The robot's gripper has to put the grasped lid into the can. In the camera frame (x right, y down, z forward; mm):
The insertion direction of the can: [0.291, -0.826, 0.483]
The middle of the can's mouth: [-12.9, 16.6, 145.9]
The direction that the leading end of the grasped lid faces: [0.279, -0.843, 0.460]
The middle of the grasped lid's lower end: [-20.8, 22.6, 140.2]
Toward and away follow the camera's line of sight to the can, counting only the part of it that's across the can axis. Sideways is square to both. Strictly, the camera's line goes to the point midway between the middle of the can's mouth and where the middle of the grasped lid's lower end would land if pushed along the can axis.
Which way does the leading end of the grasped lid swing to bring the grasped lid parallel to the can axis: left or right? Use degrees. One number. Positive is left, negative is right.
-1

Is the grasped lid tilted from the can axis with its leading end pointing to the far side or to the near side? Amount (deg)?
Near side, 1 deg

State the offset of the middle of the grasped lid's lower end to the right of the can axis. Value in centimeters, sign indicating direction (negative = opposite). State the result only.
-0.56

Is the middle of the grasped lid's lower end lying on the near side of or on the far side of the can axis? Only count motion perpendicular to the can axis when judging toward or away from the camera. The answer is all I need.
Near side
